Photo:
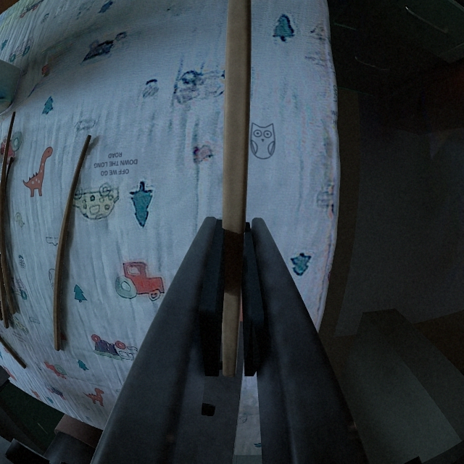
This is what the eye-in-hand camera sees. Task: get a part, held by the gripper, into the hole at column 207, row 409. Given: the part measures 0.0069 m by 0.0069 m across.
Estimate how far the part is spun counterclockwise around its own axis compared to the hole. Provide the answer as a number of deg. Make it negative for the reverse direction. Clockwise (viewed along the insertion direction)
-1.7
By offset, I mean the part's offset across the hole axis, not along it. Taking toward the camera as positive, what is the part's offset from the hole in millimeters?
-18.3 mm
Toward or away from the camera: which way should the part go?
Toward the camera
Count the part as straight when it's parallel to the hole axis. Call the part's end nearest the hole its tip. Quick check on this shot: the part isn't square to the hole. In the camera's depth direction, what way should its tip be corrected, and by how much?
Toward the camera, 13.2°
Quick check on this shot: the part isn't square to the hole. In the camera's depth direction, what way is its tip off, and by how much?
Away from the camera, 13.2°
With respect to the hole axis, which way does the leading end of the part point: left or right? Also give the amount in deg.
Right, 0.9°
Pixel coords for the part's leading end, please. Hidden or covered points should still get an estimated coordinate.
[229, 373]
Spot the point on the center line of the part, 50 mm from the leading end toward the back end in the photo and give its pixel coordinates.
[231, 310]
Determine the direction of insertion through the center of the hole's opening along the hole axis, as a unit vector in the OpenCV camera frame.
[-0.02, 0.98, 0.21]
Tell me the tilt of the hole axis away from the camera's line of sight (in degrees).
33.0°
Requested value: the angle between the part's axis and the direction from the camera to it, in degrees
28.9°
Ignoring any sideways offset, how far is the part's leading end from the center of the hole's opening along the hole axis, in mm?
9.7 mm
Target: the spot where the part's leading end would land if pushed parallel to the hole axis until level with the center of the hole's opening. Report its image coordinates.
[229, 383]
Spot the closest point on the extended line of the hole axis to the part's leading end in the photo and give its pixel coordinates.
[206, 399]
